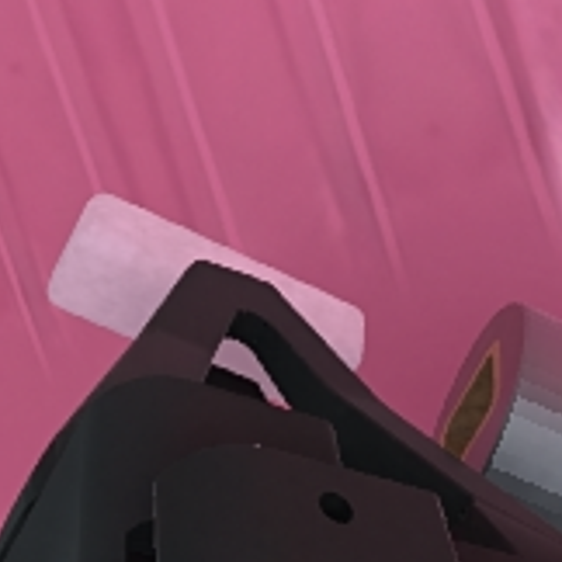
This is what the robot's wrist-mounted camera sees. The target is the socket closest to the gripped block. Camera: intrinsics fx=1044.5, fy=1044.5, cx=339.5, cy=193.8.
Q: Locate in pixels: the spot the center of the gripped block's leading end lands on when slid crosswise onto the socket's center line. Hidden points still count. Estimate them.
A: (349, 365)
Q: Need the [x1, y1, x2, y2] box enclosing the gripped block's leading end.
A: [319, 309, 369, 423]
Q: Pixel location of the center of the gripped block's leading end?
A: (344, 365)
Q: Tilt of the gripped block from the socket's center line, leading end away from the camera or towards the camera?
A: Away
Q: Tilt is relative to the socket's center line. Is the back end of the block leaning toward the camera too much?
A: Yes
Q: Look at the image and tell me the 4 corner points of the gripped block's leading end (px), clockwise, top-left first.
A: (369, 309), (367, 362), (319, 423), (325, 369)
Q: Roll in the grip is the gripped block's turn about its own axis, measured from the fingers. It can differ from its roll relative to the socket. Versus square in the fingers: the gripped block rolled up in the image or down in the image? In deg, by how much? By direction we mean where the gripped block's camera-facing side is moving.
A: Down, 7.4°
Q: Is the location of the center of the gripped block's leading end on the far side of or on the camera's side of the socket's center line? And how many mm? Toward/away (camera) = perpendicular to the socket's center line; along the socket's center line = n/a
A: Unclear from this view: somewhere between 3.0 mm to the camera's side and 7.0 mm to the far side. A closer look or another angle would help.
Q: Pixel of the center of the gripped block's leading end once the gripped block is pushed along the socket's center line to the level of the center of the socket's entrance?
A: (460, 415)
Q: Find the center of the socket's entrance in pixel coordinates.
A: (468, 416)
